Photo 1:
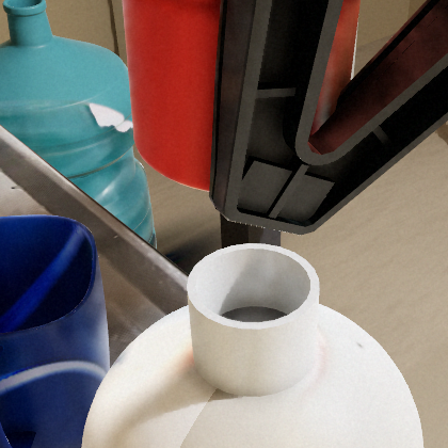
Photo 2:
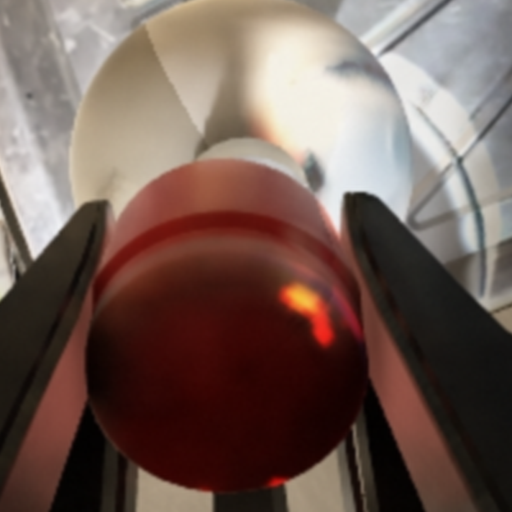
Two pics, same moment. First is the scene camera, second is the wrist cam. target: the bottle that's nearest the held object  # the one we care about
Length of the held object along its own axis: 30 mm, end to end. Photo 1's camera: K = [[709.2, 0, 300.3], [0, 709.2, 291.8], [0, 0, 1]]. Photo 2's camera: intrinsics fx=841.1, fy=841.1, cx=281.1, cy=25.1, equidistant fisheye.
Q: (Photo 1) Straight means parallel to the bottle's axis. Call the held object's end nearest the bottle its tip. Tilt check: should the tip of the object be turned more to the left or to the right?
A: right
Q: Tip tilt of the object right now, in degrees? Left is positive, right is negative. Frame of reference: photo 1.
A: +2°
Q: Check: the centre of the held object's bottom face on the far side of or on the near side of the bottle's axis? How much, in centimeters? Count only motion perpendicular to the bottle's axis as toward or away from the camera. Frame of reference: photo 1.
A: 0.4 cm to the near side
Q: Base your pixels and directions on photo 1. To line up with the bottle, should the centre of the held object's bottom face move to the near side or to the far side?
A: Far side
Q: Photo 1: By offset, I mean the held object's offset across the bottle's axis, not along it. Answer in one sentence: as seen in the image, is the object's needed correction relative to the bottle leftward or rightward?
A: Its needed correction is rightward.
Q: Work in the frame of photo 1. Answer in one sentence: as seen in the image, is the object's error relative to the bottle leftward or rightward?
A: Its error is leftward.
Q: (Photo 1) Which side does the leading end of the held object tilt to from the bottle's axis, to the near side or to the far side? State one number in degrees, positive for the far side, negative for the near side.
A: -1
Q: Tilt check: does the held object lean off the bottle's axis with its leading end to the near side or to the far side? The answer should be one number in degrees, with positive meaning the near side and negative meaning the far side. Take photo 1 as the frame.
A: 1
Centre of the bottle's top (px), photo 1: (253, 283)
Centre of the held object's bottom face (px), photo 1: (239, 146)
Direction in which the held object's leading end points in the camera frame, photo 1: [-0.07, 0.77, 0.63]
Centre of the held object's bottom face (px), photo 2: (225, 267)
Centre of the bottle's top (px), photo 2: (247, 227)
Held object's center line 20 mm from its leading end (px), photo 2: (226, 341)
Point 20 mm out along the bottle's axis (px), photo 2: (251, 269)
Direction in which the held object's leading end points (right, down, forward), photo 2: [-0.07, -0.09, 0.99]
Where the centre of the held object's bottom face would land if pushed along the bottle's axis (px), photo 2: (225, 207)
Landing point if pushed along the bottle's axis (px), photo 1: (243, 300)
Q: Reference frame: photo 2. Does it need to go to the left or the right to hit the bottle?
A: right
